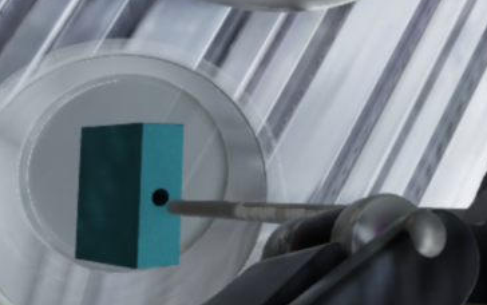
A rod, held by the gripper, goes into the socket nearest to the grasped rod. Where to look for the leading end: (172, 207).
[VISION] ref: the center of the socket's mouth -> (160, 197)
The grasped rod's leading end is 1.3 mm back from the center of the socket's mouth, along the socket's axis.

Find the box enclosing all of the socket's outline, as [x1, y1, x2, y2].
[151, 188, 168, 206]

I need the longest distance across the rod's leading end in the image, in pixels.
14 px

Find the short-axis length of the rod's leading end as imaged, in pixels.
13 px

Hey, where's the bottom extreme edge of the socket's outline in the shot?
(159, 206)

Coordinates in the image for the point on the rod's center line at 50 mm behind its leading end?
(221, 210)

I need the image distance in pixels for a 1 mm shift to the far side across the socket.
2.7

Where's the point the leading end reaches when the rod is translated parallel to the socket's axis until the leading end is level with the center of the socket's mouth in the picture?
(171, 207)

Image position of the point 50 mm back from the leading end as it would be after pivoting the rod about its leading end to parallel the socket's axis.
(255, 212)

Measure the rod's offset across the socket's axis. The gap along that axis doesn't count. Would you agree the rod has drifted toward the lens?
No

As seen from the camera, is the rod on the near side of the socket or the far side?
far

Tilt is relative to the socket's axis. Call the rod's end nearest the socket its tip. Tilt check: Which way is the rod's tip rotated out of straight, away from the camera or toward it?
The tip is rotated 13° away from the camera.

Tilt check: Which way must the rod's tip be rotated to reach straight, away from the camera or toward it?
The tip must be rotated 13° toward the camera.

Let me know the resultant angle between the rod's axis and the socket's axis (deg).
13 deg
